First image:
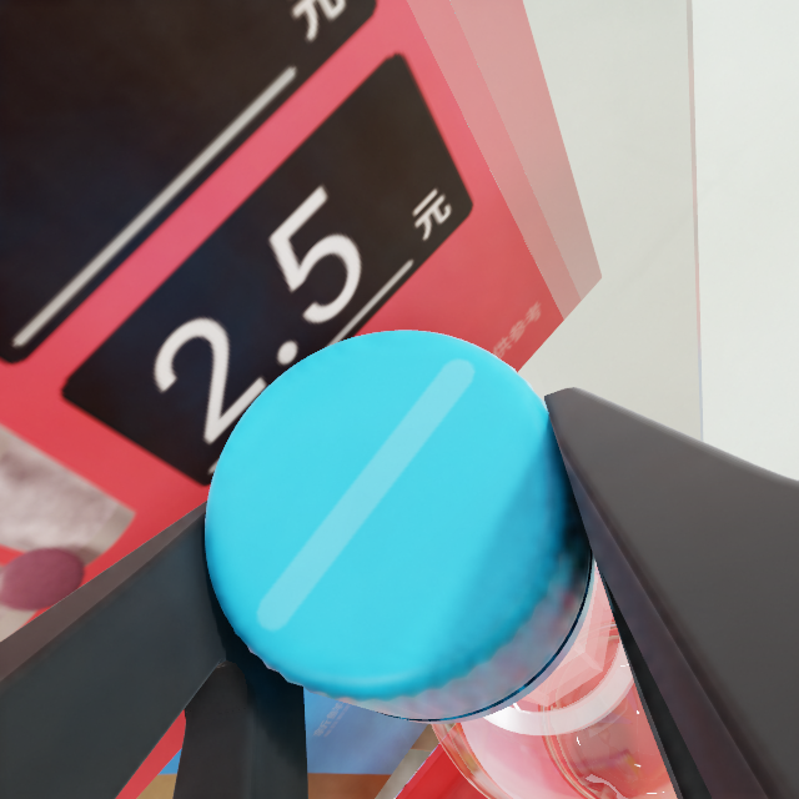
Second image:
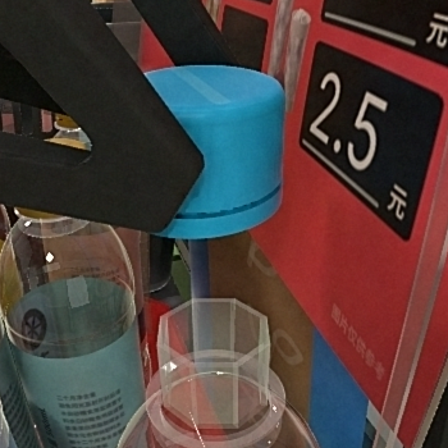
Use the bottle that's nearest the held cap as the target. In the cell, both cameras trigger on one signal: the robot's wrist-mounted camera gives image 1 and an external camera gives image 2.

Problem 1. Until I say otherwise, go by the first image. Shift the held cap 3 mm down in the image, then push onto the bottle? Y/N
No. That move goes the wrong way. Swing the held cap's rear end 3.6° left, pivoting on its leading end. Move the held cap 3 mm up in the image. Then slide it straight on.
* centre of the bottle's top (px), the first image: (505, 594)
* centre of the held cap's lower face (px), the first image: (437, 558)
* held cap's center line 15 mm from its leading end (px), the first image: (391, 511)
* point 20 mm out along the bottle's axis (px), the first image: (461, 552)
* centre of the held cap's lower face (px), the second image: (199, 195)
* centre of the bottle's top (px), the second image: (213, 330)
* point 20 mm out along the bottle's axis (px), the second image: (213, 243)
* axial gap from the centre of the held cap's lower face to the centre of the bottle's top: 29 mm
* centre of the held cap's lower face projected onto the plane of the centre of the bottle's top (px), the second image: (200, 326)
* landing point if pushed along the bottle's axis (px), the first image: (507, 617)
